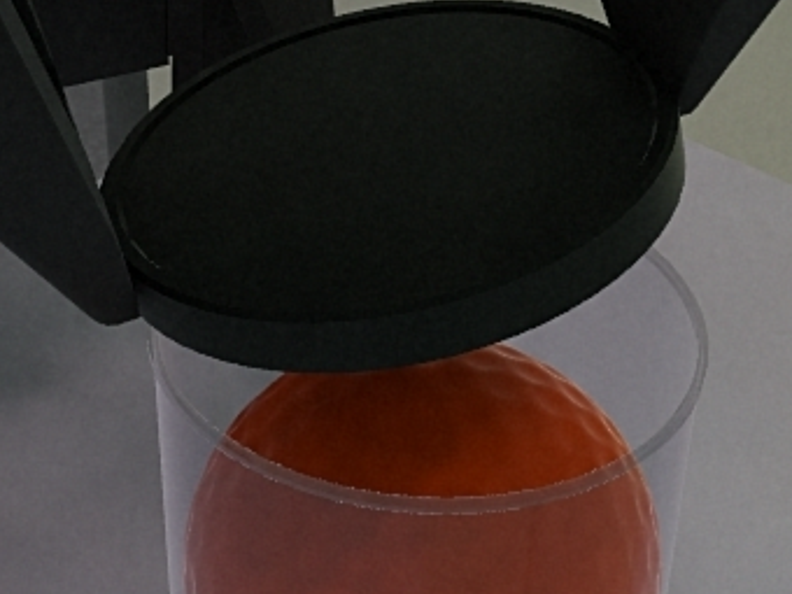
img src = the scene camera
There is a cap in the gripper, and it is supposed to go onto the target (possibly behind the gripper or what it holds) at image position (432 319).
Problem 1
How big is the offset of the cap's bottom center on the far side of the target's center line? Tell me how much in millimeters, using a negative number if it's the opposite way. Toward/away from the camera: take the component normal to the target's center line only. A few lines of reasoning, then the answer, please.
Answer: Bottom at [400, 195], target at [432, 319]
Gap along the axis ≈ 8.1 mm
Pushed straight on, it lands at [398, 276]
Its miss has a component of 40.3 px farther from the camera
Scale that way ≈ 7.05 px/mm
Offset = 40.3 / 7.05 = 5.7 mm
Answer: 5.7
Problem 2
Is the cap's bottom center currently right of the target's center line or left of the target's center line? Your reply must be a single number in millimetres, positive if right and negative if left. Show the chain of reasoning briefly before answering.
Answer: Bottom at [400, 195], target at [432, 319]
Gap along the axis ≈ 8.1 mm
Pushed straight on, it lands at [398, 276]
Its miss has a component of 36.2 px left
Scale that way ≈ 12.06 px/mm
Offset = 36.2 / 12.06 = 3.0 mm
Answer: -3.0
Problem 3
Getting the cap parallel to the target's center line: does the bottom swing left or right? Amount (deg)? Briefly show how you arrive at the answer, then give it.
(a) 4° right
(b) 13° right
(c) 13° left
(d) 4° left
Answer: Bottom at [400, 195]
10 mm back along its center line: [373, 87]
If it were straight, that would be at [403, 87]
The difference has a component of 29.7 px left
At about 12.85 px/mm, that's 29.7 / 12.85 = 2.3 mm
Its rear end leans asin(2.3 / 10) = 13° that way, so its bottom points right
Answer: c
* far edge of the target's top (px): [436, 166]
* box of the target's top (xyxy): [149, 165, 709, 500]
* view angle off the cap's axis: 59°
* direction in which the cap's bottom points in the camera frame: [0.12, 0.73, 0.68]
